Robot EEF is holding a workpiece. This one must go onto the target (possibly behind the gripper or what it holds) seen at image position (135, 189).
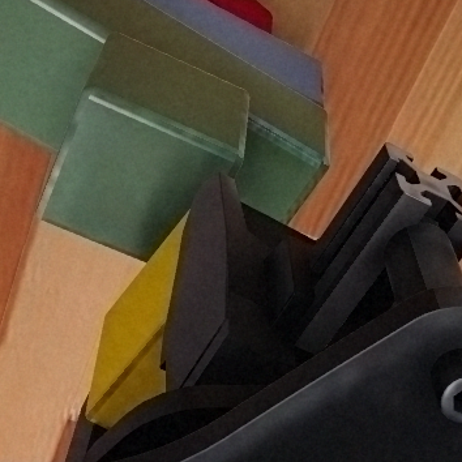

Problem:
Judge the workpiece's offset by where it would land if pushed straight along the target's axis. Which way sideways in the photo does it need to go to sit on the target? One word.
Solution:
left
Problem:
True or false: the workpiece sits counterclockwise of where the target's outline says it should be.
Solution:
False.
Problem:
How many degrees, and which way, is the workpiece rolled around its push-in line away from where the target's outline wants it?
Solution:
12° clockwise.
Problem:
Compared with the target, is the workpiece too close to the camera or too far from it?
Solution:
Too far
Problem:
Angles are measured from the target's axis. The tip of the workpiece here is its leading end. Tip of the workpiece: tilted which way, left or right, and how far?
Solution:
3° to the left
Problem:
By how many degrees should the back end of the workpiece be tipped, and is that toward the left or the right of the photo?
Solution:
3°, toward the left.
